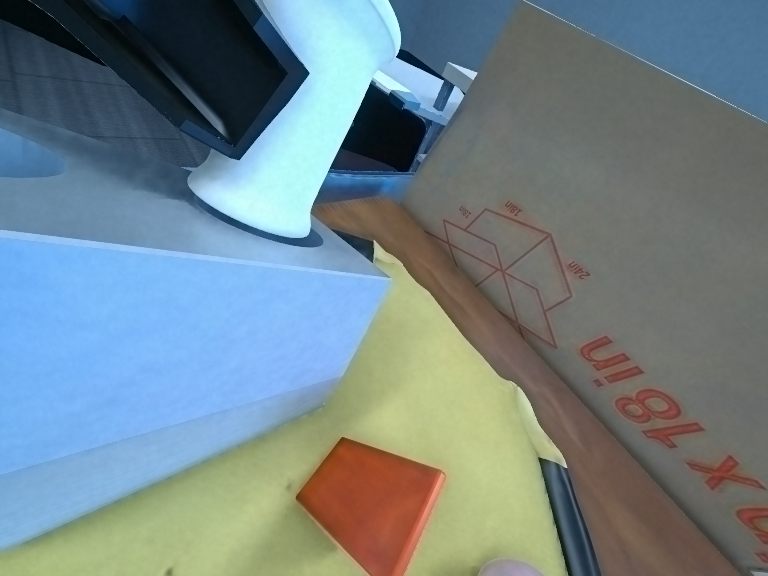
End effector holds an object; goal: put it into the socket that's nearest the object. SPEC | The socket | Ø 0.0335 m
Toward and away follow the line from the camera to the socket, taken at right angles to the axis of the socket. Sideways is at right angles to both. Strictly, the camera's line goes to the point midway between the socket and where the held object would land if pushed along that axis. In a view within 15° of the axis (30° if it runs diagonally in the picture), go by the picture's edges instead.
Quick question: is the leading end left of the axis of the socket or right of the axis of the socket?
left
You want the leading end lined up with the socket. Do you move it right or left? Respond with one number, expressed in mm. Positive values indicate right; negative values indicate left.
3.3
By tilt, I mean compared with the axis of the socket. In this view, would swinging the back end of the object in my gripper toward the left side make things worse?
No
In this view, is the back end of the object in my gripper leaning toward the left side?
No
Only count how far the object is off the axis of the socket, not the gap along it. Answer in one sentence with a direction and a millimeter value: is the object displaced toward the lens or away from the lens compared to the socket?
It is displaced 1.7 mm toward the lens.
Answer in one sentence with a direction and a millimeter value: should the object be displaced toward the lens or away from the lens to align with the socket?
It should be displaced 1.7 mm away from the lens.
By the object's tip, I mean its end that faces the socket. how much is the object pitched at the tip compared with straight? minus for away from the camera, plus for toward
-3°
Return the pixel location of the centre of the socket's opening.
[266, 219]
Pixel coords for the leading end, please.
[255, 207]
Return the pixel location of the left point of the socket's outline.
[195, 193]
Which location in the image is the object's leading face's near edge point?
[248, 225]
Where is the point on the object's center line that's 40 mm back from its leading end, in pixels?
[320, 43]
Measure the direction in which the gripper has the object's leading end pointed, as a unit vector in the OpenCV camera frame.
[-0.52, 0.79, 0.32]
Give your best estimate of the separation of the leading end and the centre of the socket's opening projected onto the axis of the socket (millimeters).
2.4 mm
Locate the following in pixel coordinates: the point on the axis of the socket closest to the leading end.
[269, 211]
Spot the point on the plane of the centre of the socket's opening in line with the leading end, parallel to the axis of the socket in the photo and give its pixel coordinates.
[253, 216]
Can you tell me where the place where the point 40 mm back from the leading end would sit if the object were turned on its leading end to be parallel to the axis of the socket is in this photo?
[306, 35]
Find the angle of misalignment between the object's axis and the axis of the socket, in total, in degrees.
5 deg
